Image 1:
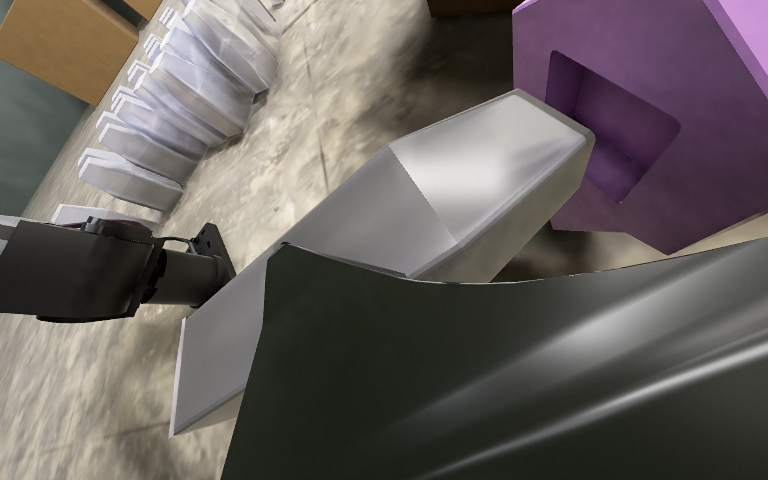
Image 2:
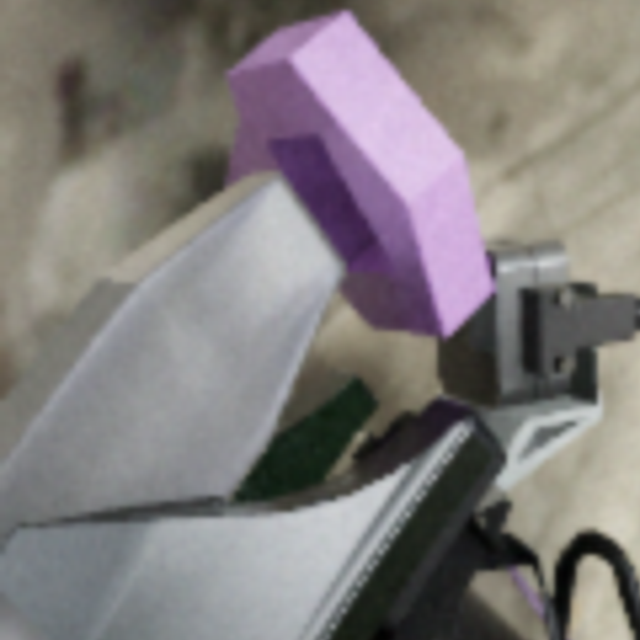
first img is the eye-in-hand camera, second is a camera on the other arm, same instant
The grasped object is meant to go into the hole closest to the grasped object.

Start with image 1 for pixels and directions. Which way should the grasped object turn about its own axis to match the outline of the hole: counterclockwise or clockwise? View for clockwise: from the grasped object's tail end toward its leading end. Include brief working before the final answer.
Across its leading end, its midline runs from (517, 118) to (587, 167)
Matched to the hole, that would run from (517, 117) to (587, 168)
So it's rolled about 2° counterclockwise
Answer: clockwise
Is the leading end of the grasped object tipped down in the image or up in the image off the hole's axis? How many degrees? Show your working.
Leading end at (548, 140)
50 mm back along its center line: (426, 226)
If it were straight, that would be at (421, 218)
The difference has a component of 9.6 px down in the image
At about 2.51 px/mm, that's 9.6 / 2.51 = 3.8 mm
Its tail end leans asin(3.8 / 50) = 4° that way, so its leading end points up in the image
Answer: up, 4°
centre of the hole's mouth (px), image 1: (587, 132)
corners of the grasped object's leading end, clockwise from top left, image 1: (515, 84), (599, 133), (579, 191), (519, 144)
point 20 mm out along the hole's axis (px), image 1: (526, 169)
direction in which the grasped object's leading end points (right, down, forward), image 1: [0.78, -0.57, -0.27]
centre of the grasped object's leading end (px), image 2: (296, 221)
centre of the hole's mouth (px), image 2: (329, 206)
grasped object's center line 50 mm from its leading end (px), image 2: (160, 384)
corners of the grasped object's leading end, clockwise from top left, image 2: (245, 173), (281, 169), (351, 270), (311, 267)
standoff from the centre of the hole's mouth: 9.9 mm
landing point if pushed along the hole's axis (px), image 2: (325, 193)
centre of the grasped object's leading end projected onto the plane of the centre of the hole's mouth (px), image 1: (579, 121)
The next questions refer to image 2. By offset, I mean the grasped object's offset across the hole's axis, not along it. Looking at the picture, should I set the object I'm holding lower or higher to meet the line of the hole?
lower
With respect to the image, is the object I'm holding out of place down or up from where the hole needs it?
up
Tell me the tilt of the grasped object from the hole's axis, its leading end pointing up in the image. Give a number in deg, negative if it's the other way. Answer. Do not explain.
4
